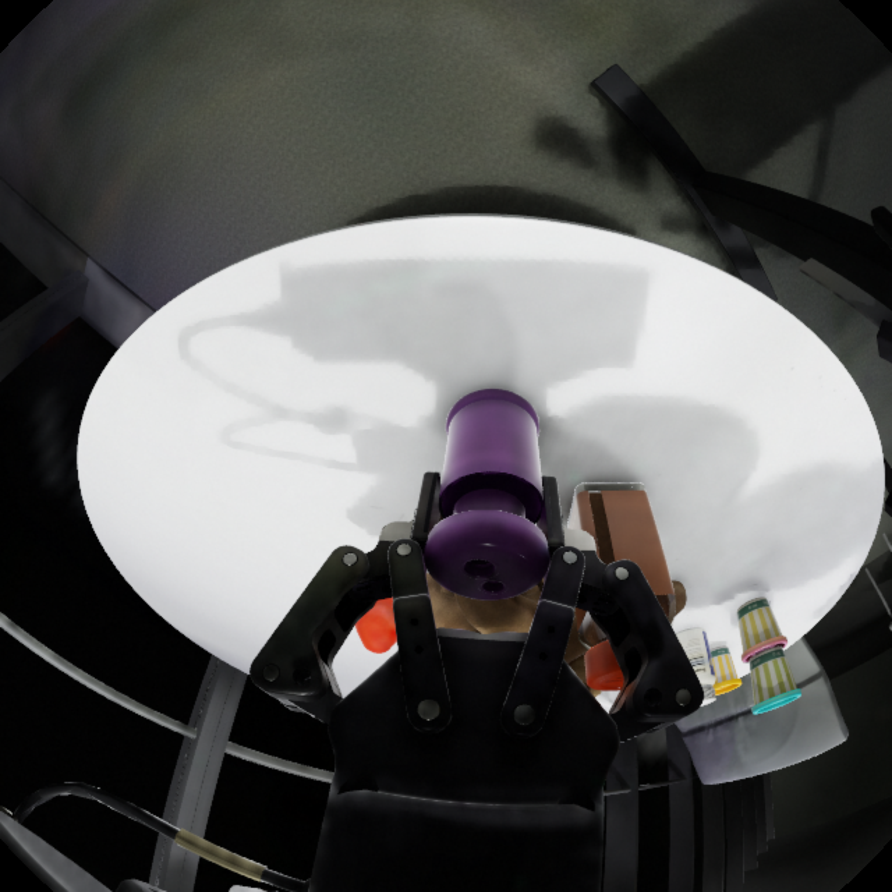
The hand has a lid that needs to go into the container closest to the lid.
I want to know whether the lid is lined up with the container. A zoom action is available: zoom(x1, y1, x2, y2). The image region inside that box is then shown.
zoom(410, 430, 610, 630)
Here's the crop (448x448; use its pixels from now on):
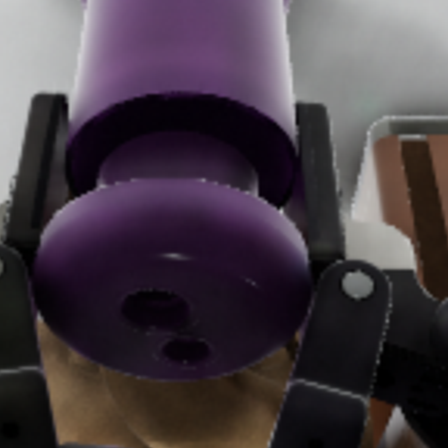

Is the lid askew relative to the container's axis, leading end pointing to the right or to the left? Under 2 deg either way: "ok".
ok

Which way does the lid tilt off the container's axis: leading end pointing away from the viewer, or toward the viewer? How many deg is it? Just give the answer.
away, 2 deg

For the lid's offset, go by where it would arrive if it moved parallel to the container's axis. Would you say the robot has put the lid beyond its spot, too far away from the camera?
Yes

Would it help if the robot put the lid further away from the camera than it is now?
No

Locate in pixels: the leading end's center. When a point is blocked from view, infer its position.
[177, 187]

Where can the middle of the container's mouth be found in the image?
[181, 176]

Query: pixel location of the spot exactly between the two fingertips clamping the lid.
[179, 122]

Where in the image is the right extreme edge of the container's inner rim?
[290, 177]

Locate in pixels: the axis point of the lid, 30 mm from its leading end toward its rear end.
[168, 328]

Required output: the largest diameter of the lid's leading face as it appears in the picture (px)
160 px

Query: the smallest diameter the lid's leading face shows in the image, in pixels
106 px

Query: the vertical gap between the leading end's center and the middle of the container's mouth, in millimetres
1.1 mm

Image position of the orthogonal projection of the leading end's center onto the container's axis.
[181, 180]

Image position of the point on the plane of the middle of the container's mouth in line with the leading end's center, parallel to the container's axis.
[178, 182]

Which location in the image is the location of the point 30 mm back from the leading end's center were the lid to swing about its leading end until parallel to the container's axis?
[172, 331]
